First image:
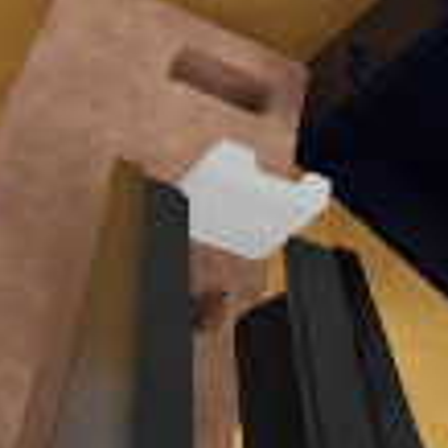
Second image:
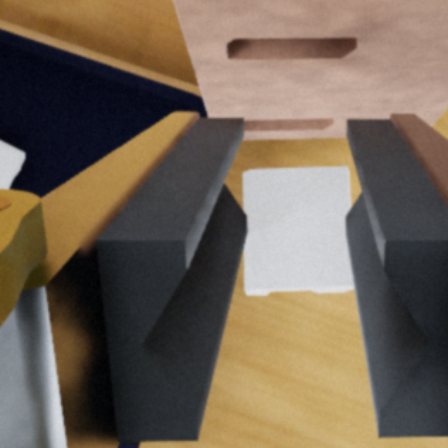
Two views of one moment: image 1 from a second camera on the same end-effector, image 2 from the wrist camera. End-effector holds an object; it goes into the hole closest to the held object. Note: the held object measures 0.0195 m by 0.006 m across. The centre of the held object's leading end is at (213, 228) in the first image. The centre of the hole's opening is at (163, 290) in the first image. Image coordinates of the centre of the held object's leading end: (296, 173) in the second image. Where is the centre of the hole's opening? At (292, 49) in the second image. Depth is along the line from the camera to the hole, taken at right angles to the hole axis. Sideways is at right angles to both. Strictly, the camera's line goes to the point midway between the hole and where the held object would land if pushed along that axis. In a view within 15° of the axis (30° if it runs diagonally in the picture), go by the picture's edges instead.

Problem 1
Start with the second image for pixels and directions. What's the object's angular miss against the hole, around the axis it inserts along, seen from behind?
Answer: 4 degrees counterclockwise
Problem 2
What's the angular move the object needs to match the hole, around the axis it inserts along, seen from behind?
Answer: 4 degrees clockwise
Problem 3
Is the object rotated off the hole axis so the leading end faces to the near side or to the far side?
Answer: Far side
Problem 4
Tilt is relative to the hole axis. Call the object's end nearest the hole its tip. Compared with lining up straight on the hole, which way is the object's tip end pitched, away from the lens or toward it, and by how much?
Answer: Away from the lens, 9°
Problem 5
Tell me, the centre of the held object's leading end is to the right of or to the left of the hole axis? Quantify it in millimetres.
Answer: Left, 0.2 mm
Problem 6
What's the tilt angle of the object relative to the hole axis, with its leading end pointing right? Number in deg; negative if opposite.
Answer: +1
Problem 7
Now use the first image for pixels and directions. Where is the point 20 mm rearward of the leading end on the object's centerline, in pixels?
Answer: (263, 180)
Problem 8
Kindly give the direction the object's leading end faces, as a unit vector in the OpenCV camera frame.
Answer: [-0.37, 0.45, 0.81]
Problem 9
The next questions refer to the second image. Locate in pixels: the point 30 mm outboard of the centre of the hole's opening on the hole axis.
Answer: (299, 209)
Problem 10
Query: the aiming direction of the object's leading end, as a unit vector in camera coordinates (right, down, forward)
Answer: [-0.04, -0.98, 0.21]
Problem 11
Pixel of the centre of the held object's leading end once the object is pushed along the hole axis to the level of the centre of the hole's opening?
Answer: (291, 49)
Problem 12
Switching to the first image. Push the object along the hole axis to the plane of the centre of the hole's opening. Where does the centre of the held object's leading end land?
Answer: (165, 290)
